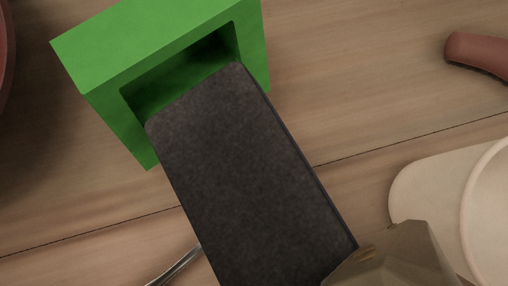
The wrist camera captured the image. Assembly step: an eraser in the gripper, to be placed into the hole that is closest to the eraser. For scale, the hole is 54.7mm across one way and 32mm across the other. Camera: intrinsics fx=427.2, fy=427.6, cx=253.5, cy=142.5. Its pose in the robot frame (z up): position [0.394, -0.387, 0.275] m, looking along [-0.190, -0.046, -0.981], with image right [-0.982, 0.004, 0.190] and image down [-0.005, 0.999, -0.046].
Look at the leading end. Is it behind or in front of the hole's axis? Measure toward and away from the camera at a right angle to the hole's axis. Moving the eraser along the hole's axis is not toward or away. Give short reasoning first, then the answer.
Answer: Leading end at (200, 97), hole at (186, 76)
Gap along the axis ≈ 5.7 mm
Pushed straight in, it lands at (194, 89)
Its miss has a component of 14.9 px away from the viewer
Scale that way ≈ 1.35 px/mm
Offset = 14.9 / 1.35 = 11.0 mm
Final answer: Behind
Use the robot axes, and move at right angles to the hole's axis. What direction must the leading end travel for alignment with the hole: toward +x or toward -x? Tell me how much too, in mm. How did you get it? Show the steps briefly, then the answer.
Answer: Move to the right ≈ 0.8 mm, along [-0.77, -0.62, 0.15]
Move away from the viewer ≈ -11.1 mm, along [-0.40, 0.30, -0.86]
x: 0.8 × -0.77 + -11.1 × -0.4 = 3.8 mm
Final answer: +x, 3.8 mm
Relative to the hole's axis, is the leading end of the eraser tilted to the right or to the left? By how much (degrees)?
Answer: Right, 8°
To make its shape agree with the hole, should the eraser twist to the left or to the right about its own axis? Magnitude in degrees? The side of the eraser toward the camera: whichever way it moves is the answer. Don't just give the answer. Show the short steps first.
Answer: Across its leading end, its midline runs from (158, 126) to (244, 68)
Matched to the hole, that would run from (152, 121) to (247, 74)
So it's rolled about 16° to the left
Final answer: Right, 16°
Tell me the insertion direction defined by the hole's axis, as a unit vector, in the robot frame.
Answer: [0.49, -0.73, -0.48]
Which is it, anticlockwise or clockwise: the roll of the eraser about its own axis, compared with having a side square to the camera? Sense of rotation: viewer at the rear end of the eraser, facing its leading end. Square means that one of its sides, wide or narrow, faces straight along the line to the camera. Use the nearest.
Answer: Anticlockwise
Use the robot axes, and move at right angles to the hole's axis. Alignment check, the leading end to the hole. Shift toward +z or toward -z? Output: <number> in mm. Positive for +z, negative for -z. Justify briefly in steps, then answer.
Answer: Move to the right ≈ 0.8 mm, along [-0.77, -0.62, 0.15]
Move away from the viewer ≈ -11.1 mm, along [-0.40, 0.30, -0.86]
z: 0.8 × 0.15 + -11.1 × -0.86 = 9.7 mm
Final answer: 9.7
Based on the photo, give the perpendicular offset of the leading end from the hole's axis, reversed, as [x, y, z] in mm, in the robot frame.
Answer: [3.9, -3.8, 9.7]
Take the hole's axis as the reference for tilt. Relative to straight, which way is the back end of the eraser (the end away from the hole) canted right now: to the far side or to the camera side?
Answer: Far side
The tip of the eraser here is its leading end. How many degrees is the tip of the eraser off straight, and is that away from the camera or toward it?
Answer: 7°, toward the camera
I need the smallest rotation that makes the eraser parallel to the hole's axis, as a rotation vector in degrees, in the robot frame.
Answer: [9, 2, 6]
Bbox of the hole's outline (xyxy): [116, 19, 242, 128]
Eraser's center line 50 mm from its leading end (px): (253, 193)
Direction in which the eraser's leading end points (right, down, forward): [-0.48, -0.83, 0.30]
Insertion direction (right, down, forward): [-0.57, -0.71, 0.41]
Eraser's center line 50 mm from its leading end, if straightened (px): (265, 180)
